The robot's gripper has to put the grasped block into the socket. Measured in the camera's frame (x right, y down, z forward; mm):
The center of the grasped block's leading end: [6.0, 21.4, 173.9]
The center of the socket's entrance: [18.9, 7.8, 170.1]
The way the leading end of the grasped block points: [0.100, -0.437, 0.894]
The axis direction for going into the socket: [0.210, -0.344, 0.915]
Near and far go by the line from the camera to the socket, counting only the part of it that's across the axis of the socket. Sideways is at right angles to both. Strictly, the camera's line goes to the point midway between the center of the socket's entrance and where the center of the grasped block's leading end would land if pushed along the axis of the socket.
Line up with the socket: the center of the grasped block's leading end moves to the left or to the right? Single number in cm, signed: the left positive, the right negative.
-0.81
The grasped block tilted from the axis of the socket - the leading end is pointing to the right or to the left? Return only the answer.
Left
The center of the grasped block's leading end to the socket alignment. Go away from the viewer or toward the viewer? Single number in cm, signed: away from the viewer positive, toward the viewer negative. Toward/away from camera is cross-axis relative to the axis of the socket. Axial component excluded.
-1.69
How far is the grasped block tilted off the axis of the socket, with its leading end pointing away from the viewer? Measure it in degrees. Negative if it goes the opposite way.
-4
